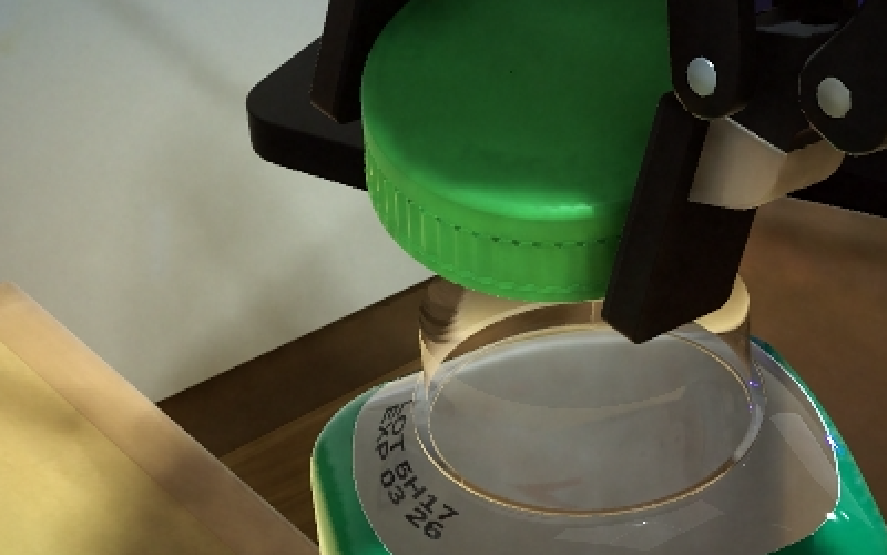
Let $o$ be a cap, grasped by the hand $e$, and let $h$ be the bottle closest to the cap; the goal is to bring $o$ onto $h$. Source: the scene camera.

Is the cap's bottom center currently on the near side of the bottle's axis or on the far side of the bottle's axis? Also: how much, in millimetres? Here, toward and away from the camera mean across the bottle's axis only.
1.3 mm to the far side
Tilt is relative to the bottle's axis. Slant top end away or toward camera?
away
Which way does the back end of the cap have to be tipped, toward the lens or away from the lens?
Away from the lens
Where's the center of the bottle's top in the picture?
x=587, y=393
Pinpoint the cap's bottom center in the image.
x=562, y=159
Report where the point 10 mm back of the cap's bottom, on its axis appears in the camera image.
x=560, y=110
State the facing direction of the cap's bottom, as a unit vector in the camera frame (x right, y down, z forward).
[0.08, 0.68, 0.73]
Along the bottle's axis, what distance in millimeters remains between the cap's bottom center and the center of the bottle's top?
43.2 mm
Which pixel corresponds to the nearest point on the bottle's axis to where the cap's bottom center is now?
x=577, y=162
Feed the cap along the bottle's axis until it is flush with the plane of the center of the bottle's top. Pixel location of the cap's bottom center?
x=573, y=389
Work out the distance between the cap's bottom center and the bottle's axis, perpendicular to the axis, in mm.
2.5
